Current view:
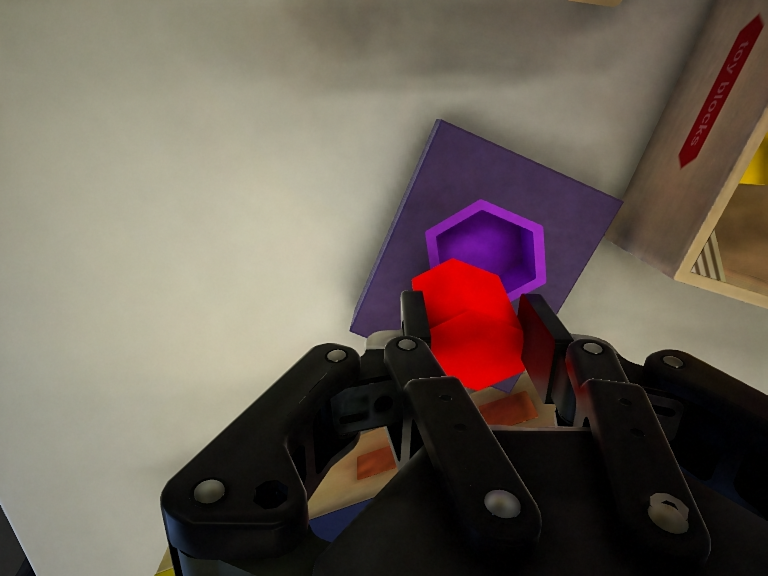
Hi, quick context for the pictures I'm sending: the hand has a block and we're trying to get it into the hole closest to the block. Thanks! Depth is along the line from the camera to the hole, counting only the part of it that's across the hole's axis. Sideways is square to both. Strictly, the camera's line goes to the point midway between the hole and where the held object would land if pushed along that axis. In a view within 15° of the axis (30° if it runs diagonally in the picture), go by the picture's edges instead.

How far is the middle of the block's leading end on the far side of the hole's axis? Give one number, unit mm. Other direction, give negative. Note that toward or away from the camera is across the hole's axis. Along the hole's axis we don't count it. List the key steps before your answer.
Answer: Leading end at [457, 295], hole at [486, 257]
Gap along the axis ≈ 10.4 mm
Pushed straight in, it lands at [454, 286]
Its miss has a component of 13.9 px further from the camera
Scale that way ≈ 2.17 px/mm
Offset = 13.9 / 2.17 = 6.4 mm
Answer: 6.4

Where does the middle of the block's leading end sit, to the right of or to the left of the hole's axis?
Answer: left

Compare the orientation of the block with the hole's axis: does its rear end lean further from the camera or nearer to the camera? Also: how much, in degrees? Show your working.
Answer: Leading end at [457, 295]
30 mm back along its center line: [469, 337]
If it were straight, that would be at [466, 324]
The difference has a component of 13.2 px further from the camera
At about 2.51 px/mm, that's 13.2 / 2.51 = 5.3 mm
Its rear end leans asin(5.3 / 30) = 10° that way, so its leading end points nearer to the camera
Answer: further, 10°
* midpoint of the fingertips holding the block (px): [468, 312]
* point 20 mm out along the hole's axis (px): [495, 271]
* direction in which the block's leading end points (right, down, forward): [-0.01, -0.50, 0.87]
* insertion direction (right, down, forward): [0.03, -0.34, 0.94]
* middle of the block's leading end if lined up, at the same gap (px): [490, 264]
